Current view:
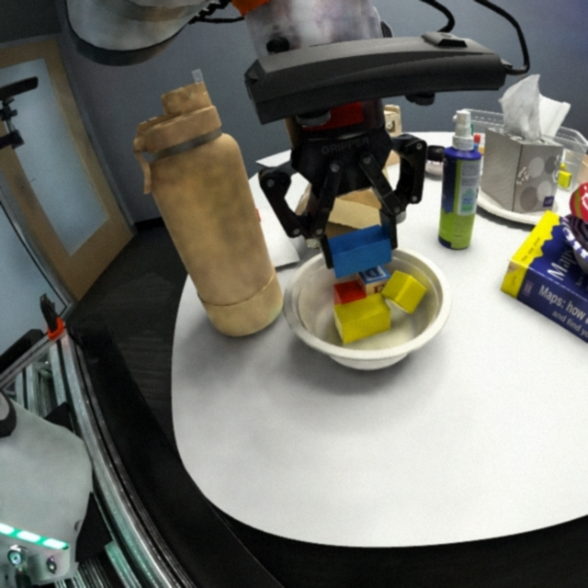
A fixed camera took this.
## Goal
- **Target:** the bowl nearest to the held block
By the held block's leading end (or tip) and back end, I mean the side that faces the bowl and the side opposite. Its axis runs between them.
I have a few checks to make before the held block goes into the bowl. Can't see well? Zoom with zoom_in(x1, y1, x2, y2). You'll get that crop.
zoom_in(180, 150, 470, 440)
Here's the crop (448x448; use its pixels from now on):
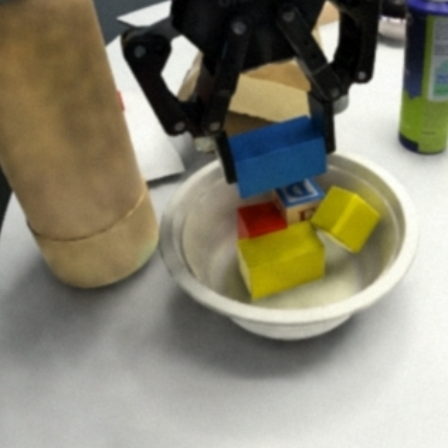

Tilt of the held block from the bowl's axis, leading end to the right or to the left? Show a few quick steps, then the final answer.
Leading end at (277, 173)
20 mm back along its center line: (274, 148)
If it were straight, that would be at (275, 147)
The difference has a component of 1.2 px to the left
At about 1.6 px/mm, that's 1.2 / 1.6 = 0.7 mm
Its back end leans asin(0.7 / 20) = 2° that way, so its leading end points to the right
Answer: Right

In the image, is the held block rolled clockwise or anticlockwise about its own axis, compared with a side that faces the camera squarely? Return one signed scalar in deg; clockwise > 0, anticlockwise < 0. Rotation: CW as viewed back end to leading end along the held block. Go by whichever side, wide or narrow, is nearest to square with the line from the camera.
-17

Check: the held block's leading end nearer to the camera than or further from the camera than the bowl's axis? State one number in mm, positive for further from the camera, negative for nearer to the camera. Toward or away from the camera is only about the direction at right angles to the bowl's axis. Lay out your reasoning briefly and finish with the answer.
Leading end at (277, 173), bowl at (288, 214)
Gap along the axis ≈ 3.1 mm
Pushed straight in, it lands at (277, 177)
Its miss has a component of 37.2 px further from the camera
Scale that way ≈ 1.02 px/mm
Offset = 37.2 / 1.02 = 36.5 mm
Answer: 36.5
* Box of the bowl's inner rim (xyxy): [172, 148, 404, 308]
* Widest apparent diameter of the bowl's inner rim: 232 px
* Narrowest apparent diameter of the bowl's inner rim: 159 px
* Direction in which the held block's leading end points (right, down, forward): [0.23, 0.70, 0.68]
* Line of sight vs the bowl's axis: 49 degrees
